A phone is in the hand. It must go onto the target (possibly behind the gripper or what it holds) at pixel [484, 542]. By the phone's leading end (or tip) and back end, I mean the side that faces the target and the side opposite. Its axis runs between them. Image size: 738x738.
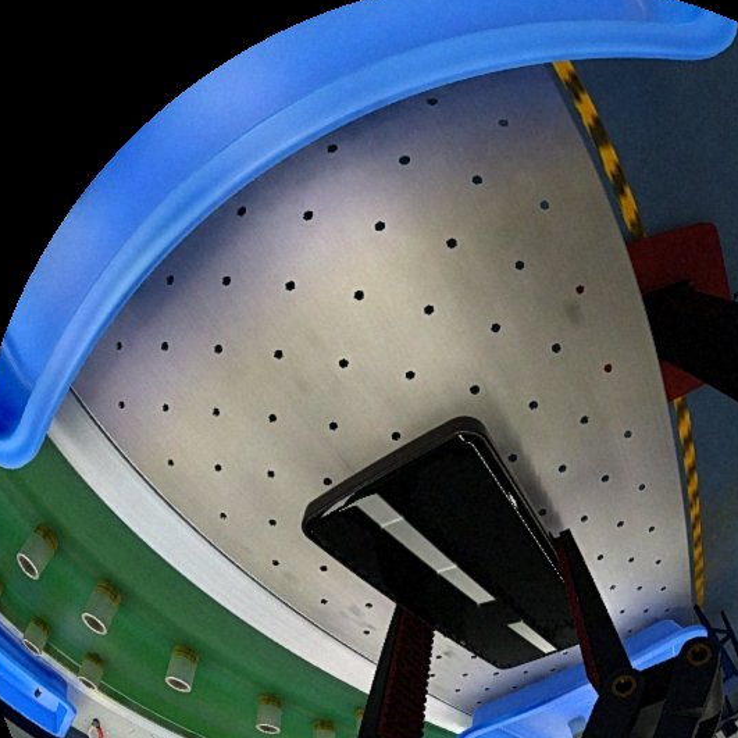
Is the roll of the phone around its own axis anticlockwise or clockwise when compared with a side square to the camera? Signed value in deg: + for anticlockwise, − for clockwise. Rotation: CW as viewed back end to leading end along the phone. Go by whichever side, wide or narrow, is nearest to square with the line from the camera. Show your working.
Across its leading end, its midline runs from [427, 607] to [561, 552]
Square to the camera, that would run from [415, 594] to [565, 568]
So it's rolled about 21° anticlockwise
So: 21

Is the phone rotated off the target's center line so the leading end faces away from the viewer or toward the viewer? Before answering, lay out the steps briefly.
Leading end at [490, 582]
10 mm back along its center line: [493, 600]
If it were straight, that would be at [495, 598]
The difference has a component of 1.6 px away from the viewer
At about 1.4 px/mm, that's 1.6 / 1.4 = 1.1 mm
Its back end leans asin(1.1 / 10) = 6° that way, so its leading end points toward the viewer
So: Toward

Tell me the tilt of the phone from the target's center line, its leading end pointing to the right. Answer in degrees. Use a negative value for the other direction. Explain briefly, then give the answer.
Leading end at [490, 582]
10 mm back along its center line: [493, 600]
If it were straight, that would be at [495, 598]
The difference has a component of 2.2 px to the left
At about 2.27 px/mm, that's 2.2 / 2.27 = 1.0 mm
Its back end leans asin(1.0 / 10) = 6° that way, so its leading end points to the right
So: 6

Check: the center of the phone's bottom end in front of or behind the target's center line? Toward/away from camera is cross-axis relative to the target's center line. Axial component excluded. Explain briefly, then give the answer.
Leading end at [490, 582], target at [484, 542]
Gap along the axis ≈ 40.5 mm
Pushed straight on, it lands at [474, 527]
Its miss has a component of 18.3 px toward the viewer
Scale that way ≈ 1.37 px/mm
Offset = 18.3 / 1.37 = 13.4 mm
So: In front

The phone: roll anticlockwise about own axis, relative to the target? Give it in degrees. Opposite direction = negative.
1

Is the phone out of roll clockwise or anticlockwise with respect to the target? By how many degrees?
Anticlockwise, 1°

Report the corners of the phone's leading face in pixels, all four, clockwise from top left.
[299, 506], [472, 405], [601, 620], [499, 657]

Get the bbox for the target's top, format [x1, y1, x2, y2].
[87, 107, 691, 705]

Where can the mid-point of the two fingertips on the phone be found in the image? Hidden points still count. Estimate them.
[488, 577]

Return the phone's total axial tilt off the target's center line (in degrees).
9°
